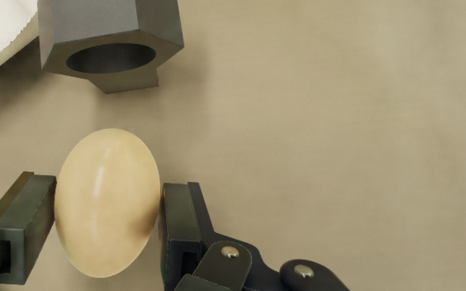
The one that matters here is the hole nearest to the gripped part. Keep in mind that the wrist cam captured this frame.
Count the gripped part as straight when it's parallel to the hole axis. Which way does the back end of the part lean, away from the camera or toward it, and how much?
Away from the camera, 15.0 degrees.
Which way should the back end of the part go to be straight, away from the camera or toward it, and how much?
Toward the camera, 15.0 degrees.
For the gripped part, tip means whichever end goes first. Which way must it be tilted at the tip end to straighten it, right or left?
left
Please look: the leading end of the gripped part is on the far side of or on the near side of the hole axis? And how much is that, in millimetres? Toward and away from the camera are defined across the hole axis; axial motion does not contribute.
Near side, 13.1 mm
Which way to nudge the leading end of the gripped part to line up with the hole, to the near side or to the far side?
Far side
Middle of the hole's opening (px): (111, 59)
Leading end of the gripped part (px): (118, 129)
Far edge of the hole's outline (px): (112, 72)
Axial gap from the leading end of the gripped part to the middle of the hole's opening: 33.9 mm
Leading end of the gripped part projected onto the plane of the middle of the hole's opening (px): (109, 50)
